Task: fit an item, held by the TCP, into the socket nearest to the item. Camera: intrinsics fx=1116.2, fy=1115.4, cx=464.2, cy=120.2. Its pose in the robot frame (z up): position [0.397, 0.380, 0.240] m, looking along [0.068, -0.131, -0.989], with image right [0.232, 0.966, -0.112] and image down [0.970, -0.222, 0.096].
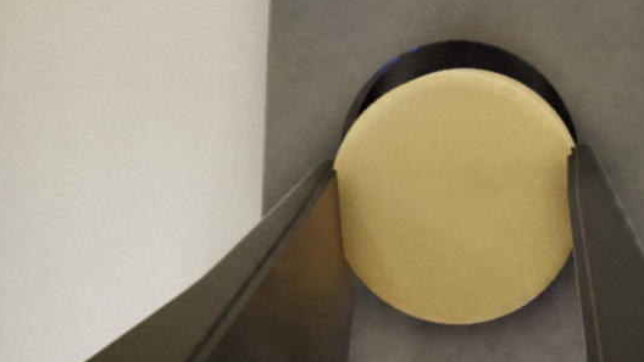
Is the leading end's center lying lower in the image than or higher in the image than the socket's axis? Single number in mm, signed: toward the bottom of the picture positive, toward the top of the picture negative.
+3
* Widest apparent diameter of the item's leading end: 233 px
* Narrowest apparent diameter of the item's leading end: 227 px
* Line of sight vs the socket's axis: 10°
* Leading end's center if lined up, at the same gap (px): [457, 162]

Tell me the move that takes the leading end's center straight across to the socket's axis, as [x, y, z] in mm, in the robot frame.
[-3.3, -0.4, 0.0]
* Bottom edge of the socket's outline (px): [457, 280]
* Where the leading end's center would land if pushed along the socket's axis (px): [465, 184]

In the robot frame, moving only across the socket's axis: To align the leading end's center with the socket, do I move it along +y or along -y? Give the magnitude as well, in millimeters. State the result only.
0 mm

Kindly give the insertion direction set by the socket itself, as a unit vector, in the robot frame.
[0.00, 0.00, -1.00]

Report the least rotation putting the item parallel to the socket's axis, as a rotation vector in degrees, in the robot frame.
[0, 0, 0]
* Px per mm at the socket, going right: 7.2
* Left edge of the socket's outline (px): [338, 159]
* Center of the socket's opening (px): [457, 161]

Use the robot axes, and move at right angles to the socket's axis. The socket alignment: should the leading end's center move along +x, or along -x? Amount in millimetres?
-x, 3 mm
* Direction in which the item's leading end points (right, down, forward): [0.11, -0.09, 0.99]
